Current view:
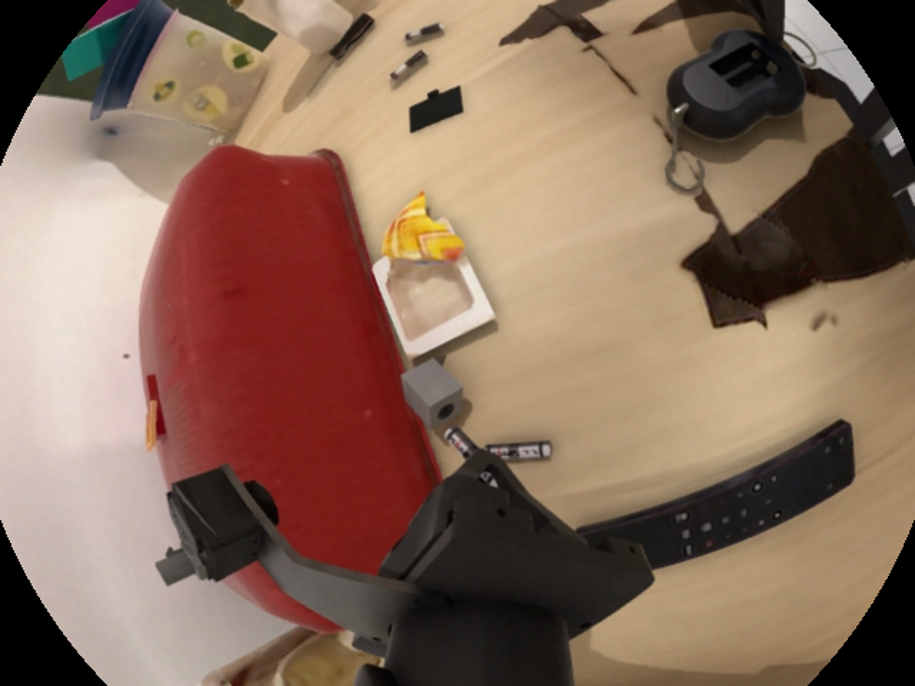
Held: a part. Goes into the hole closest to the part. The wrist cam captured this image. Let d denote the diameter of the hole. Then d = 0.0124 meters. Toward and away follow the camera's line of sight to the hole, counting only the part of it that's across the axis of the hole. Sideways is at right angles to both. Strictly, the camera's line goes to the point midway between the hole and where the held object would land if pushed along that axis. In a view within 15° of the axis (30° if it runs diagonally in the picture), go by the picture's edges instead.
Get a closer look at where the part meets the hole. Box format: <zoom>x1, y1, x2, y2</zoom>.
<zoom>390, 360, 540, 510</zoom>
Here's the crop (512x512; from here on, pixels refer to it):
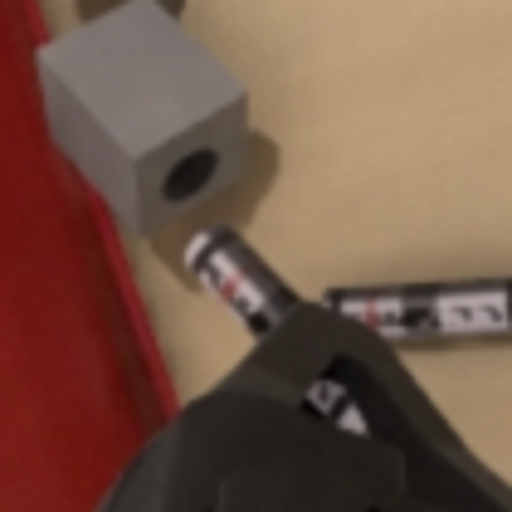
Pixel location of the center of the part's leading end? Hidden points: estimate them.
(203, 238)
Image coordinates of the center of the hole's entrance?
(190, 175)
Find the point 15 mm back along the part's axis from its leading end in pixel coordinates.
(258, 298)
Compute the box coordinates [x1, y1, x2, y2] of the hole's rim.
[161, 148, 218, 202]
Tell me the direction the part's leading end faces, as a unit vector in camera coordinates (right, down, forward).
[-0.62, -0.53, 0.58]
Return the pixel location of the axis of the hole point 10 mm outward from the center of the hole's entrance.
(225, 211)
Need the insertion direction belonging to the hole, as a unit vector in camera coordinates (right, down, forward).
[-0.62, -0.53, 0.58]
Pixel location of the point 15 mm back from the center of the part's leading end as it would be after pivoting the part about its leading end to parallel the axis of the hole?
(259, 298)
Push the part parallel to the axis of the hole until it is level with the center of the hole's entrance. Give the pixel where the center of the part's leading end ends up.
(160, 192)
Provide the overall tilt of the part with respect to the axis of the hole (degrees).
0
